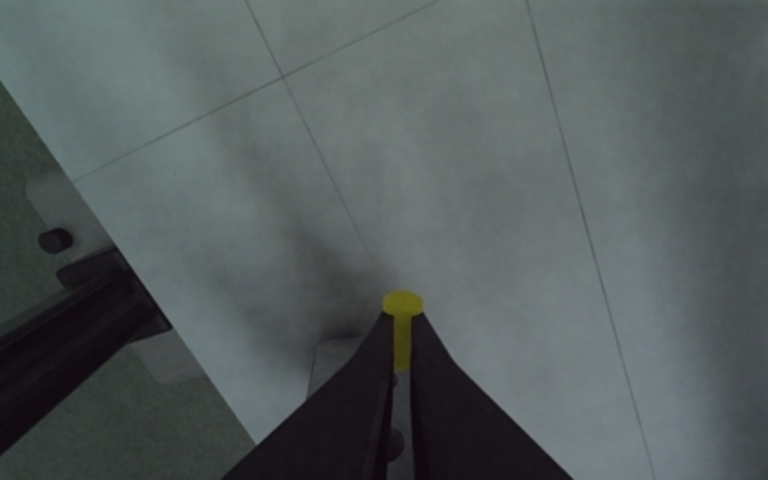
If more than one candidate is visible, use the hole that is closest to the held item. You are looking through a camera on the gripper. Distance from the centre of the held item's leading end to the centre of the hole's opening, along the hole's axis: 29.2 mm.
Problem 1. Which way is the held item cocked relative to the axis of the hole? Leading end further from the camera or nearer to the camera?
further
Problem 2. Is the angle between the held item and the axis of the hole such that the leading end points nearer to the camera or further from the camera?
further
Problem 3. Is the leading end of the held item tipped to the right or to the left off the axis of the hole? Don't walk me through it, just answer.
left
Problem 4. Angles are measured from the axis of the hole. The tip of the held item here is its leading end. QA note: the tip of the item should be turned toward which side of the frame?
Right
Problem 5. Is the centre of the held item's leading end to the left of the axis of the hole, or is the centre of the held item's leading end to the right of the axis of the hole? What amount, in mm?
right, 7 mm
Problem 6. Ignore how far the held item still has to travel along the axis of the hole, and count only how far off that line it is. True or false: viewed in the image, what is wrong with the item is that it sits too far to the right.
True
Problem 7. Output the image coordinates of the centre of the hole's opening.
(382, 443)
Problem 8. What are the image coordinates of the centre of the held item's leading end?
(398, 367)
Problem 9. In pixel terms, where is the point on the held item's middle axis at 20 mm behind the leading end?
(402, 312)
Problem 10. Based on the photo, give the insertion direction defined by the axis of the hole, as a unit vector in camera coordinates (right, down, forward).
[0.08, 0.93, 0.35]
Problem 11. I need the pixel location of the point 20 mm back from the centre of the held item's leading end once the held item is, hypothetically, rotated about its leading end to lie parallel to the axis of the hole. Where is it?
(394, 310)
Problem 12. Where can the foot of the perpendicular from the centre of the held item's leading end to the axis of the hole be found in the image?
(375, 371)
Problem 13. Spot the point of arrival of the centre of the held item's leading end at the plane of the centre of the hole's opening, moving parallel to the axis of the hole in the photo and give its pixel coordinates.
(404, 438)
